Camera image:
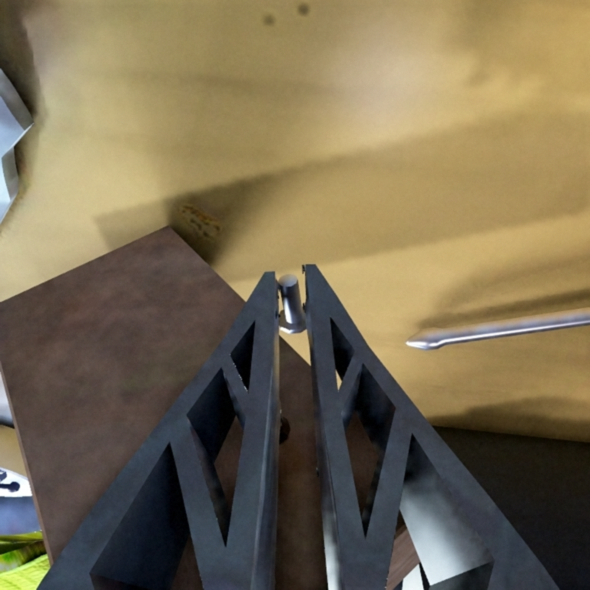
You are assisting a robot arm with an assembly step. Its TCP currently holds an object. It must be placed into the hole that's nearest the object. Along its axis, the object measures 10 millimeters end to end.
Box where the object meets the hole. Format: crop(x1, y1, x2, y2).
crop(180, 190, 460, 470)
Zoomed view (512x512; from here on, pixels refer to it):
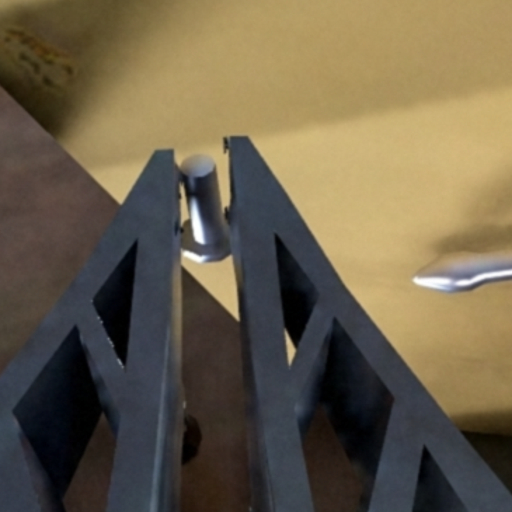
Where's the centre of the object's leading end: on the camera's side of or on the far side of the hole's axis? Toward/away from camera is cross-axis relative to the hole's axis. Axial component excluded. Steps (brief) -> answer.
Leading end at (211, 247), hole at (168, 438)
Gap along the axis ≈ 15.6 mm
Pushed straight in, it lands at (231, 355)
Its miss has a component of 65.0 px away from the camera
Scale that way ≈ 9.01 px/mm
Offset = 65.0 / 9.01 = 7.2 mm
=> Far side
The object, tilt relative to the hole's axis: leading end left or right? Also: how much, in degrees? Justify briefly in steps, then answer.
Leading end at (211, 247)
10 mm back along its center line: (197, 159)
If it were straight, that would be at (195, 158)
The difference has a component of 0.9 px right
At about 12.97 px/mm, that's 0.9 / 12.97 = 0.1 mm
Its rear end leans asin(0.1 / 10) = 1° that way, so its leading end points left
=> Left, 1°
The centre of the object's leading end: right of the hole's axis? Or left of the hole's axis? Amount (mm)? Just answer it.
Right, 7.6 mm
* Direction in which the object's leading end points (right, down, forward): [0.11, 0.72, 0.68]
